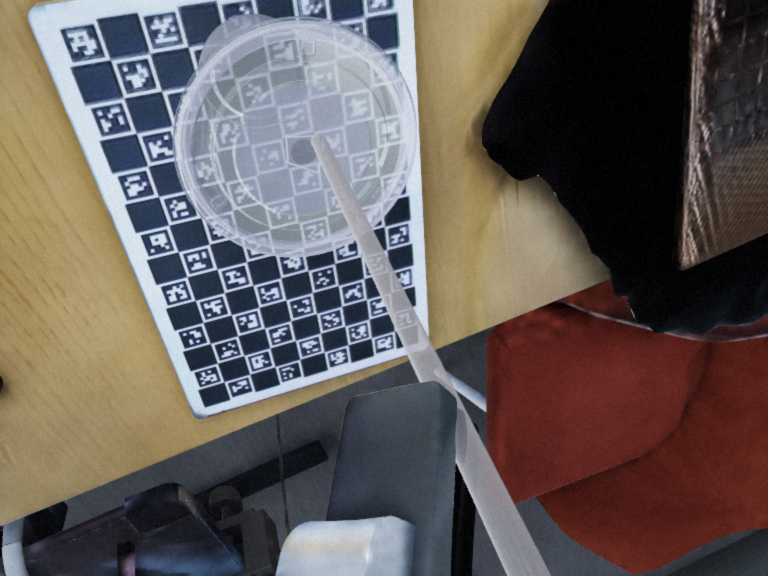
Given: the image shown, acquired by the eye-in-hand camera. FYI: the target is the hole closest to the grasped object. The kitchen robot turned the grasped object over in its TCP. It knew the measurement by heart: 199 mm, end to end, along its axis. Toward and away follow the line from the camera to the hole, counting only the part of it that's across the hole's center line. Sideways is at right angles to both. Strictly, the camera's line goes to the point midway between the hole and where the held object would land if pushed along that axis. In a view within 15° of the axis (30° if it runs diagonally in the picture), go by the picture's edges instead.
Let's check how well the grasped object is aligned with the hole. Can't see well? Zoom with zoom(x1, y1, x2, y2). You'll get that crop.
zoom(260, 70, 390, 200)
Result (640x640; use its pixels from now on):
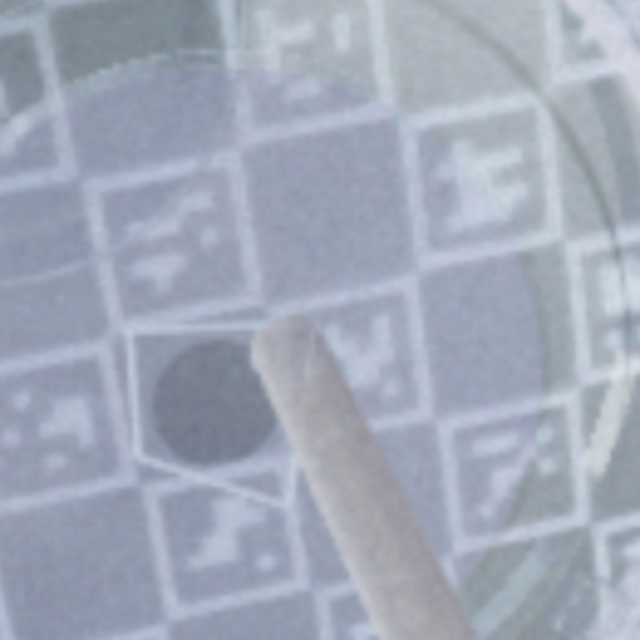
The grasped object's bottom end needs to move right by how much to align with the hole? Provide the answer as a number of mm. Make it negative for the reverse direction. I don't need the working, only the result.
-6.0
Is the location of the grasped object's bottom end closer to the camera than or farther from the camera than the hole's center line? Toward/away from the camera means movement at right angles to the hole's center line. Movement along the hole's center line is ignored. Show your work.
Leading end at (289, 350), hole at (237, 407)
Gap along the axis ≈ 14.6 mm
Pushed straight in, it lands at (249, 288)
Its miss has a component of 95.5 px closer to the camera
Scale that way ≈ 11.53 px/mm
Offset = 95.5 / 11.53 = 8.3 mm
=> Closer
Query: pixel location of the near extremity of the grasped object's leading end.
(270, 318)
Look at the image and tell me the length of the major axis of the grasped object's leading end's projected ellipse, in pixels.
78
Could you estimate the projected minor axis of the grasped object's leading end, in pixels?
74
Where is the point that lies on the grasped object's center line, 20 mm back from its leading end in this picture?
(338, 451)
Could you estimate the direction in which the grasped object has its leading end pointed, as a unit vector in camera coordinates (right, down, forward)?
[-0.26, -0.56, 0.78]
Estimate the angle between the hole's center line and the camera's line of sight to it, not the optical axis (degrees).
24
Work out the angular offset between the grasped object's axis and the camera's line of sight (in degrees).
23
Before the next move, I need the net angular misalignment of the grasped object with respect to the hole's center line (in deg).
3
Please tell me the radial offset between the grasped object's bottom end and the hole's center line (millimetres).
10.2
